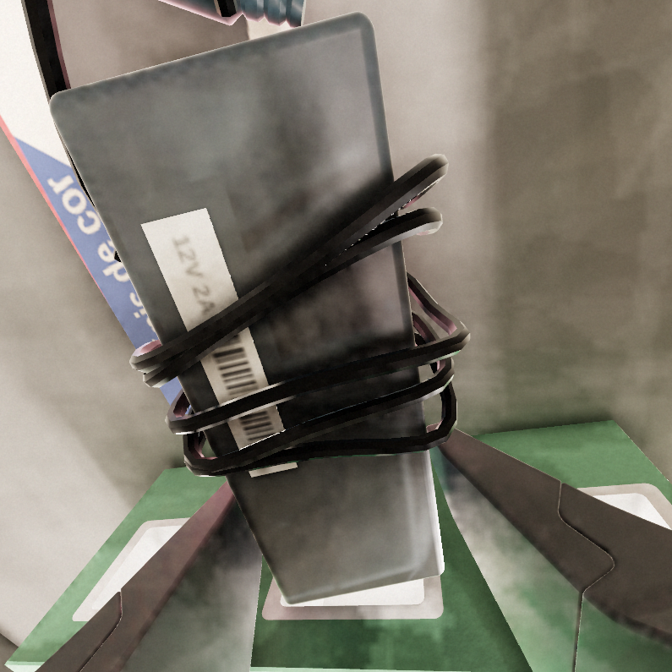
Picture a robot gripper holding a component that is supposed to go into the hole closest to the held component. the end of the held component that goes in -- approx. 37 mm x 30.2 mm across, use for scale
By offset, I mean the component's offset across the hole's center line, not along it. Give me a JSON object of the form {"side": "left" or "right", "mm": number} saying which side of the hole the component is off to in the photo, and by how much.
{"side": "right", "mm": 2.2}

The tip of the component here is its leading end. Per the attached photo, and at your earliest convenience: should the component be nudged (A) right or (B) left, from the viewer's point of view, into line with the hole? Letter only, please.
B

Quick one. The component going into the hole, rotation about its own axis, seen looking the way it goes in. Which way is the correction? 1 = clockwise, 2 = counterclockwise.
1

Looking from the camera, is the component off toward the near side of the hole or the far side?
Near side
